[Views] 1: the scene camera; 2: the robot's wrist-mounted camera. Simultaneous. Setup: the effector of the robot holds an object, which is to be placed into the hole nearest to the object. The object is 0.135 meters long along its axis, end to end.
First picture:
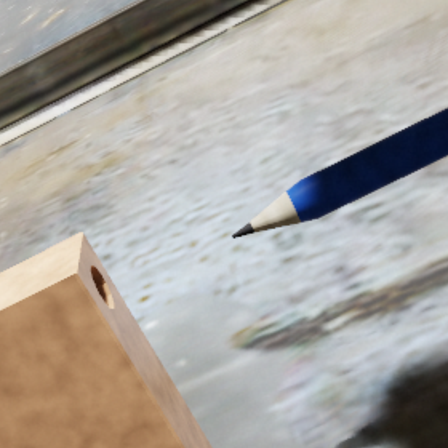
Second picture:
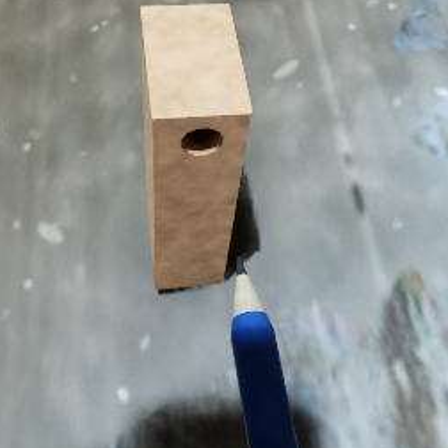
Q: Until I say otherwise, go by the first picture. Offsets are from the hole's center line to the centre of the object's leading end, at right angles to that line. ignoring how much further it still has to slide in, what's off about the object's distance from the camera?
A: it's too far
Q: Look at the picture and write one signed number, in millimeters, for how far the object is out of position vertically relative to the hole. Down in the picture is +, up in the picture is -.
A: +2.2 mm
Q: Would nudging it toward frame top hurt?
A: No
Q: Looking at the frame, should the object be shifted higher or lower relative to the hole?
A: Higher
